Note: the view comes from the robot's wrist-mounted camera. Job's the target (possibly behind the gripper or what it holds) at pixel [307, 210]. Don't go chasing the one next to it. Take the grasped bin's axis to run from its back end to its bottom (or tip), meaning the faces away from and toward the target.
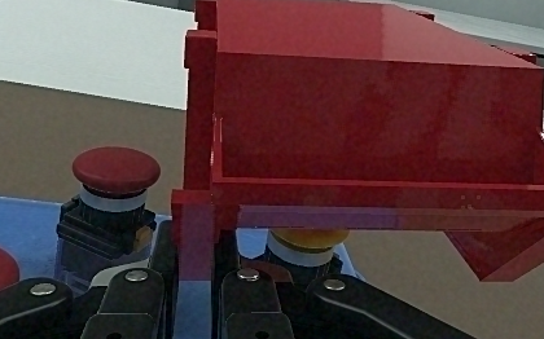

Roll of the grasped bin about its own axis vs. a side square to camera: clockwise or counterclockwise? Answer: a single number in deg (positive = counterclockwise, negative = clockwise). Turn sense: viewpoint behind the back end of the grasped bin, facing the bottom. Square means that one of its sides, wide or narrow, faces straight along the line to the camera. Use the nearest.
12

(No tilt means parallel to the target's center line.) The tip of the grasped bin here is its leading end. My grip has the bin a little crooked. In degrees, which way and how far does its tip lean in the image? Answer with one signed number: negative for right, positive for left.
-7°

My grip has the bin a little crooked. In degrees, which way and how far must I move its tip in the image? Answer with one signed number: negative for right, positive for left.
7°

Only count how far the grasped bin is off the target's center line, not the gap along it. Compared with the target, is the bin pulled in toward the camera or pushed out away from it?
Pushed out

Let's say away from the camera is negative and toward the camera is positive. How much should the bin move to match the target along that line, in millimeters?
+2.2 mm

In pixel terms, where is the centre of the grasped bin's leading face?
[314, 185]

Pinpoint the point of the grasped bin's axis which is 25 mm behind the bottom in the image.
[319, 132]

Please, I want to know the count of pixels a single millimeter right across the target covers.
2.3

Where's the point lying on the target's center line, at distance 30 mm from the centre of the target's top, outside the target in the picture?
[322, 149]

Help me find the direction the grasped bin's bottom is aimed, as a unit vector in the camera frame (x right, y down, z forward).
[-0.08, 0.97, 0.24]

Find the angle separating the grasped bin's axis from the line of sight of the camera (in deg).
65

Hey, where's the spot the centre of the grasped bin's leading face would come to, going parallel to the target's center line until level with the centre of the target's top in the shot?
[308, 208]
